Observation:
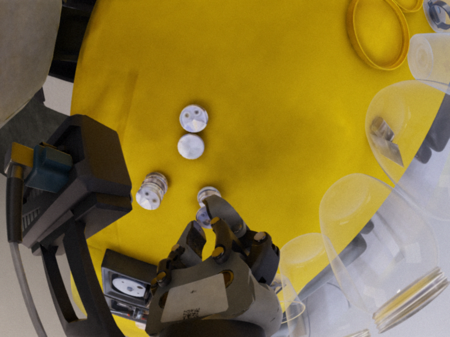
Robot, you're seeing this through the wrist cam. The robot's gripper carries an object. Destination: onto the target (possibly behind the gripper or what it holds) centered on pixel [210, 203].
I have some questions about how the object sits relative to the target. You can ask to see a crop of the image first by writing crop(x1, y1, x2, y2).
crop(150, 170, 250, 270)
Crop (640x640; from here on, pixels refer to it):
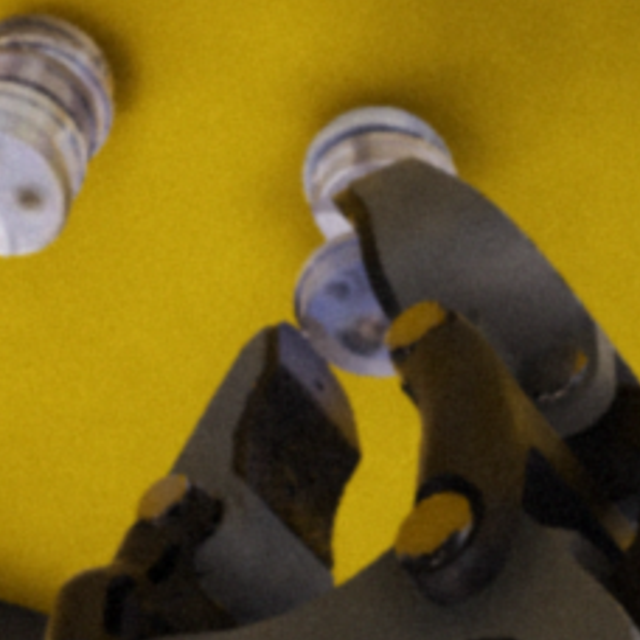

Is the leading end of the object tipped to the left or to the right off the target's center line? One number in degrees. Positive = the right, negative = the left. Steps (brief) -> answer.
Leading end at (378, 293)
10 mm back along its center line: (380, 334)
If it were straight, that would be at (376, 338)
The difference has a component of 4.2 px to the right
At about 6.79 px/mm, that's 4.2 / 6.79 = 0.6 mm
Its tail end leans asin(0.6 / 10) = 3° that way, so its leading end points to the left
Answer: -3

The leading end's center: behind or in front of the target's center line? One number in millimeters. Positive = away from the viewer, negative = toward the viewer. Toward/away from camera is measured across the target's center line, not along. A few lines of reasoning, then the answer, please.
Leading end at (378, 293), target at (385, 215)
Gap along the axis ≈ 21.3 mm
Pushed straight on, it lands at (382, 207)
Its miss has a component of 7.5 px toward the viewer
Scale that way ≈ 4.66 px/mm
Offset = 7.5 / 4.66 = 1.6 mm
Answer: -1.6

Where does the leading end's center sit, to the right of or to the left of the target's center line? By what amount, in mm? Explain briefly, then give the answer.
Leading end at (378, 293), target at (385, 215)
Gap along the axis ≈ 21.3 mm
Pushed straight on, it lands at (382, 207)
Its miss has a component of 3.1 px to the left
Scale that way ≈ 6.0 px/mm
Offset = 3.1 / 6.0 = 0.5 mm
Answer: 0.5 mm left

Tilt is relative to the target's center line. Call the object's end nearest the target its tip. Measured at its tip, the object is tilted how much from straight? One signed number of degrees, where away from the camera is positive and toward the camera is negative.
+5°
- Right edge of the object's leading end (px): (462, 294)
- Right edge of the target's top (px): (455, 218)
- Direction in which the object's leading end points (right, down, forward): [-0.10, -0.41, 0.91]
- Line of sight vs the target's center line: 39°
